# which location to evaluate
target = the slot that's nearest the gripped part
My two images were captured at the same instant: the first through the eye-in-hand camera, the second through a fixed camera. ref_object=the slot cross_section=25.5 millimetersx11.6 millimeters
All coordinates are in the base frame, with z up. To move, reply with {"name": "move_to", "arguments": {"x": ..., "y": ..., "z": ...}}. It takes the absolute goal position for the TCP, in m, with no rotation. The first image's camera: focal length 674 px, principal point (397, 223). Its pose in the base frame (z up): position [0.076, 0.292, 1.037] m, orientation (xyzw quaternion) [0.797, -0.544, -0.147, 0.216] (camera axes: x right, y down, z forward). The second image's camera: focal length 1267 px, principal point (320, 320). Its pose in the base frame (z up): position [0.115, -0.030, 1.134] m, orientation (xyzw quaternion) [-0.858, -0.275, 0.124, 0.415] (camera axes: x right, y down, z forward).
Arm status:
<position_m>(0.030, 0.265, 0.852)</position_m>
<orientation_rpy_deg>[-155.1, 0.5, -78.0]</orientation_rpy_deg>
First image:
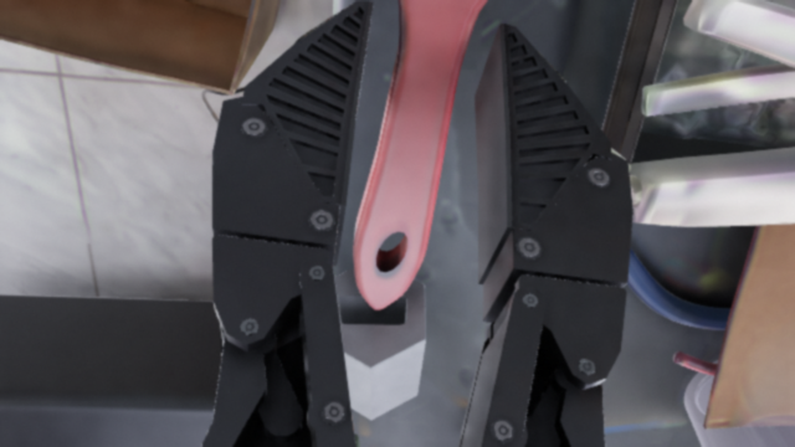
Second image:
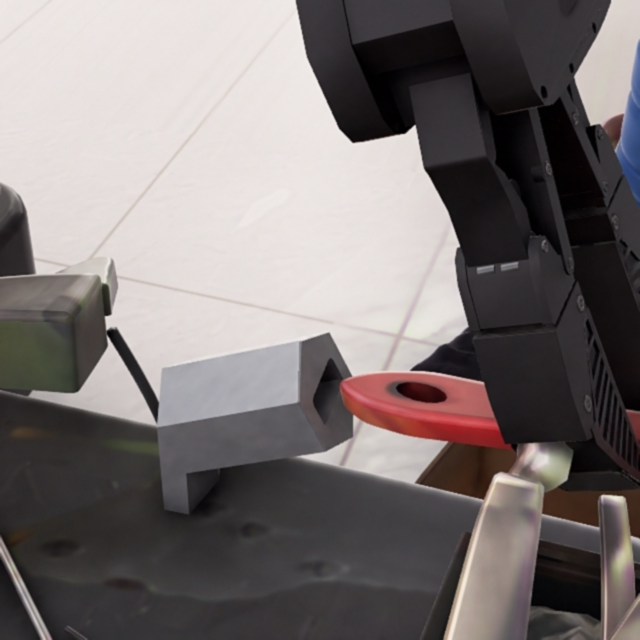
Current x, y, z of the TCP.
(0.030, 0.265, 0.852)

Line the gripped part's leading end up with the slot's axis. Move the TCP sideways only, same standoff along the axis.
{"name": "move_to", "arguments": {"x": 0.029, "y": 0.266, "z": 0.852}}
